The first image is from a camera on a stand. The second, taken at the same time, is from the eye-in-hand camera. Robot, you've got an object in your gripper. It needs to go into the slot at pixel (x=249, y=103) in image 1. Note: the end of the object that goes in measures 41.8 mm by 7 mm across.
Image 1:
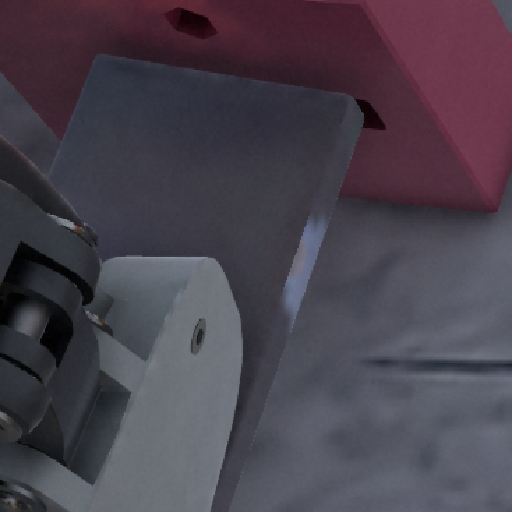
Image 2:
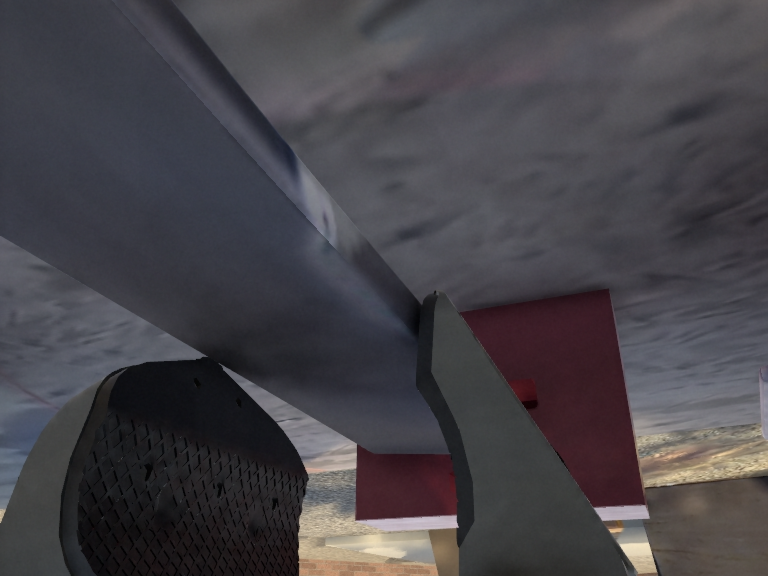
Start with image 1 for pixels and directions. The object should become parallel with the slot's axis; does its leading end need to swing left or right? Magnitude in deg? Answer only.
0 deg

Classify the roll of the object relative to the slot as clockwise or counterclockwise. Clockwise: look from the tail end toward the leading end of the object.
clockwise

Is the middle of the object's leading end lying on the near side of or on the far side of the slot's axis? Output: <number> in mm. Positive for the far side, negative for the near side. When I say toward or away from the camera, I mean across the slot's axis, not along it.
-11.6

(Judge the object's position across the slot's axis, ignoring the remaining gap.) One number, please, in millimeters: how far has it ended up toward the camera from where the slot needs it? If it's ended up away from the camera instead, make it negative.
+11.6 mm
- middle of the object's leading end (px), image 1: (230,80)
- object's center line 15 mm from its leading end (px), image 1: (196,170)
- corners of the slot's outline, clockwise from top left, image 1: (114,77), (368,100), (388,130), (138,106)
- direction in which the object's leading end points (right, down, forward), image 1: [0.29, -0.88, 0.37]
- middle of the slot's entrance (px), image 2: (458,401)
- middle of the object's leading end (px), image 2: (446,442)
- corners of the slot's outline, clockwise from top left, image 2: (386,395), (535,377), (538,407), (386,423)
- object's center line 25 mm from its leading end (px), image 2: (415,417)
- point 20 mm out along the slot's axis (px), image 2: (436,379)
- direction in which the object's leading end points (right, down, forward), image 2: [0.37, 0.43, 0.83]
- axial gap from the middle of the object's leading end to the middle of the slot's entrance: 3.0 mm
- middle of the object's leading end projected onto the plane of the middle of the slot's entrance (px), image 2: (449,444)
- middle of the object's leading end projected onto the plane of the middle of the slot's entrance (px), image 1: (237,62)

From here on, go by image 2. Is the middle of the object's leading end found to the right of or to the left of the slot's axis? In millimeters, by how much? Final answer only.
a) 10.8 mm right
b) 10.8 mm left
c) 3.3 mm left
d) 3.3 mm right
c

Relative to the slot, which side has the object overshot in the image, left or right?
Left
